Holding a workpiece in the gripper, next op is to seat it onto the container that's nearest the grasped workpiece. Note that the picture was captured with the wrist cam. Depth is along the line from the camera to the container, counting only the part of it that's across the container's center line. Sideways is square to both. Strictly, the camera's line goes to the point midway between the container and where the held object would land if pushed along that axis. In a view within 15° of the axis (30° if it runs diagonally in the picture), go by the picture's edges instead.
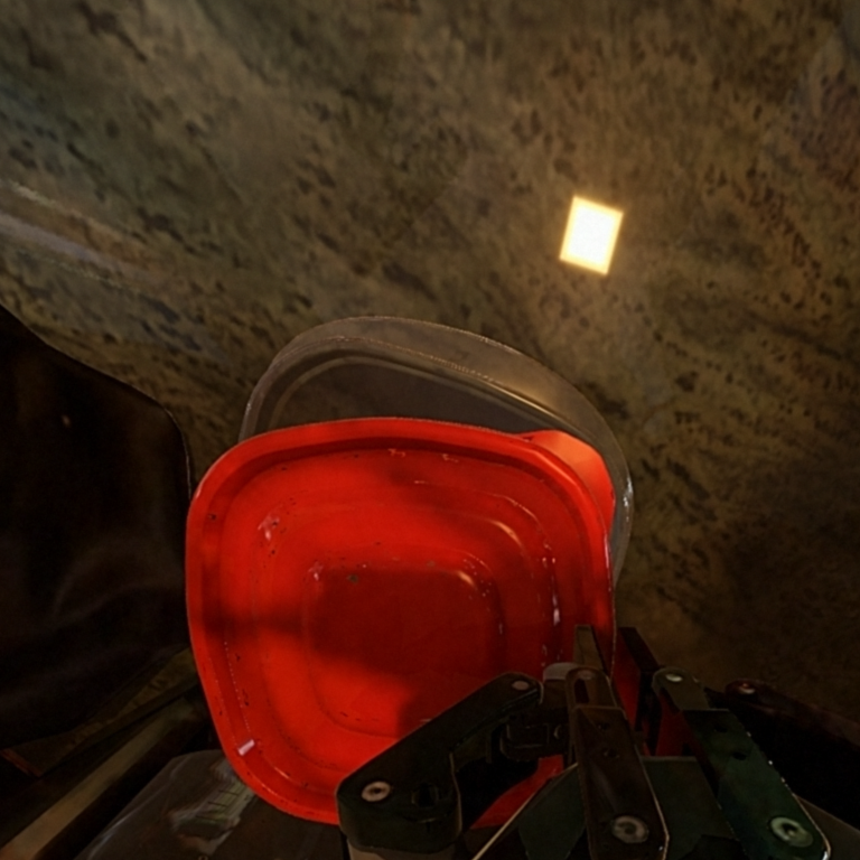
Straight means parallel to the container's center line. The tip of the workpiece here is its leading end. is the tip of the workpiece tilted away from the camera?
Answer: yes

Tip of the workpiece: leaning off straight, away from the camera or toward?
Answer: Away

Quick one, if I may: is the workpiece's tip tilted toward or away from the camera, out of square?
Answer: Away

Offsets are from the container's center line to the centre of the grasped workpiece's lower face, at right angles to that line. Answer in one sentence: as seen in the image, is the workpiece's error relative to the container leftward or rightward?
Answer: Its error is rightward.

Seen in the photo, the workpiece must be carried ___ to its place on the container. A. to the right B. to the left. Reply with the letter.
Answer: B

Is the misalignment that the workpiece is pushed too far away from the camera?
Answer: Yes

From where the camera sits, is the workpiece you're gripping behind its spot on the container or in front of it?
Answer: Behind

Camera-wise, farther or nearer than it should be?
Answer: Farther

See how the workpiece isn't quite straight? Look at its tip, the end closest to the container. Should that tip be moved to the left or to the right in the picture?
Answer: Left

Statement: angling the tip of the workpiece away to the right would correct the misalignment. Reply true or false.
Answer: false
